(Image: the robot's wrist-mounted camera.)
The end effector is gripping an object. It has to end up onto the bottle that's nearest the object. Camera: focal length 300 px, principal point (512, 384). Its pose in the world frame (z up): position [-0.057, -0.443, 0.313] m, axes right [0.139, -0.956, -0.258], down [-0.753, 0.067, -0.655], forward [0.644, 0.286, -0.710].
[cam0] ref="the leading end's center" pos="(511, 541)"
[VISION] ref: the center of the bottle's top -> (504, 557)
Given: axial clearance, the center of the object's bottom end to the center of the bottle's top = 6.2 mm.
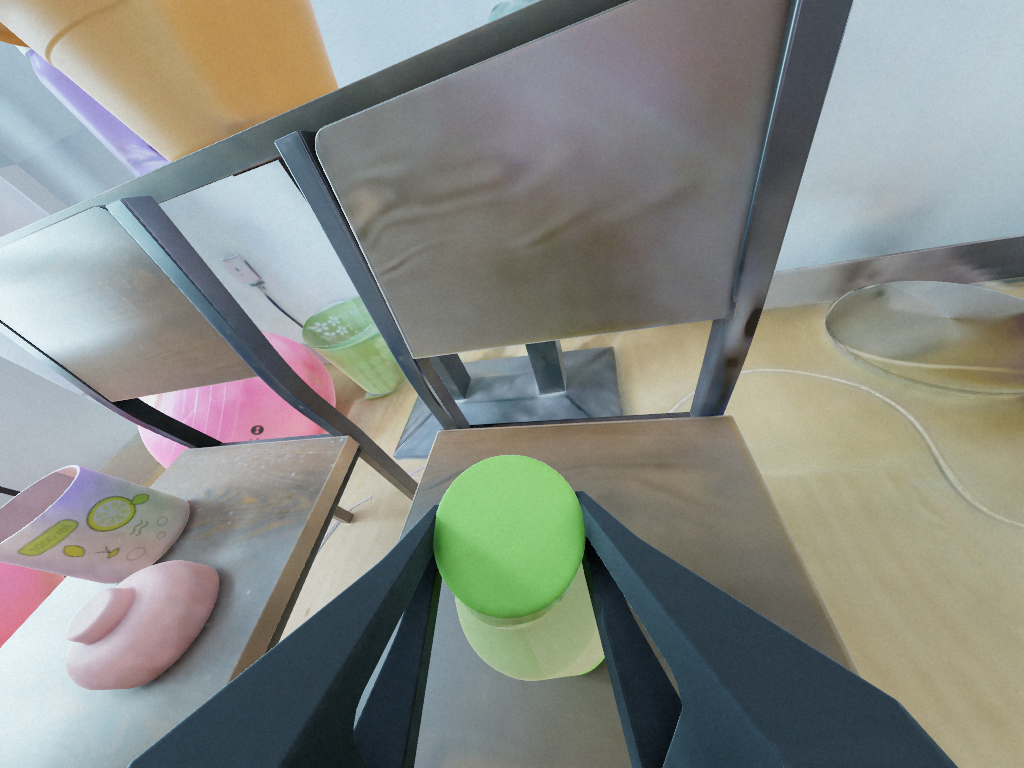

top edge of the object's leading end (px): (511, 479)
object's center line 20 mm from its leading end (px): (508, 523)
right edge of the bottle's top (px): (559, 553)
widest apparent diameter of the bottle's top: 126 px
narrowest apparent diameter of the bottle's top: 104 px
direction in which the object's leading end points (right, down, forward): [0.05, 0.68, 0.73]
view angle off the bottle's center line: 21°
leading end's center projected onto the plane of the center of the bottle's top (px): (515, 546)
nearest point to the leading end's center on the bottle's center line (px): (499, 553)
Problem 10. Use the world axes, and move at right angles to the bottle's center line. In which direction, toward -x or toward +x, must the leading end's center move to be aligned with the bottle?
-x
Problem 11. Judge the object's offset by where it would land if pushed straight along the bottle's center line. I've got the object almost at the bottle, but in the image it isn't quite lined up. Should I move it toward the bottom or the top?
bottom
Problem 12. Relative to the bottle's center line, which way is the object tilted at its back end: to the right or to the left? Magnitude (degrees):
right, 12°
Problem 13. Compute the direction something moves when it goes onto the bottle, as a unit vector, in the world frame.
[0.00, 0.00, -1.00]
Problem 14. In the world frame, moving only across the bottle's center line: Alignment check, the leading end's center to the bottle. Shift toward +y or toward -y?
+y
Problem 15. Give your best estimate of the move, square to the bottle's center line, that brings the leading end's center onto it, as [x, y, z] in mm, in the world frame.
[-4.1, 3.9, 0.0]
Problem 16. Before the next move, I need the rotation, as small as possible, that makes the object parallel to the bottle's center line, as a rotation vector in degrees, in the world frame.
[-12, -2, 0]
